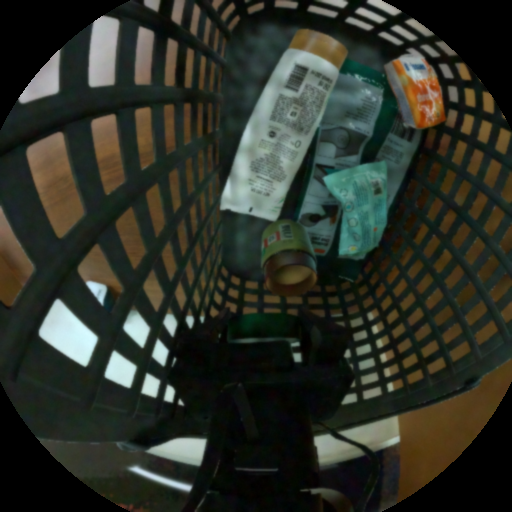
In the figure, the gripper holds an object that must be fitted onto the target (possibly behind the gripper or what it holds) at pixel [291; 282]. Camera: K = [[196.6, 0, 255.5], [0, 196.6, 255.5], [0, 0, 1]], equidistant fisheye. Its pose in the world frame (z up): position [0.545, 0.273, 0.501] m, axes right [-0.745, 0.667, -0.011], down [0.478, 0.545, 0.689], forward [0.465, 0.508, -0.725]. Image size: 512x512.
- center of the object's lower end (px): (264, 321)
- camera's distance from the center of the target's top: 21.9 cm
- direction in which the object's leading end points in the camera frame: [-0.01, -0.85, 0.53]
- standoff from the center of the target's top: 49.4 mm
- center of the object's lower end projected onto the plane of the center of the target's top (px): (263, 280)

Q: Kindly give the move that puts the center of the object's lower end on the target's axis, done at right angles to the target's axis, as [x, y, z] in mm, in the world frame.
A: [-21.6, 22.7, 0.0]

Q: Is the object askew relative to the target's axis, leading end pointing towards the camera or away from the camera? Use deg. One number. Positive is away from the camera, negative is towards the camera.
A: -15

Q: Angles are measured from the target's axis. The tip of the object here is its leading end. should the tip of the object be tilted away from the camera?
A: yes

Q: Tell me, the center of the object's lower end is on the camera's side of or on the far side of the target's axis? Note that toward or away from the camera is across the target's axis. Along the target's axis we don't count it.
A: camera's side

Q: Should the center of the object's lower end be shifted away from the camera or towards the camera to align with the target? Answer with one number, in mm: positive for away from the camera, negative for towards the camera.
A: 6.6

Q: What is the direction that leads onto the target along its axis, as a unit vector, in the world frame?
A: [0.00, 0.00, -1.00]

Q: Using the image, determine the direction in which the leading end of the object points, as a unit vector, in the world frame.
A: [-0.16, -0.20, -0.97]

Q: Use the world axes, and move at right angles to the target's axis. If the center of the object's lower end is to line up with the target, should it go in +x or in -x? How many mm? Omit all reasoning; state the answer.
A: -x, 21.6 mm

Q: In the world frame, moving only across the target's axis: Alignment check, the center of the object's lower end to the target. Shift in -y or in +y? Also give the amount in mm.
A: +y, 22.7 mm
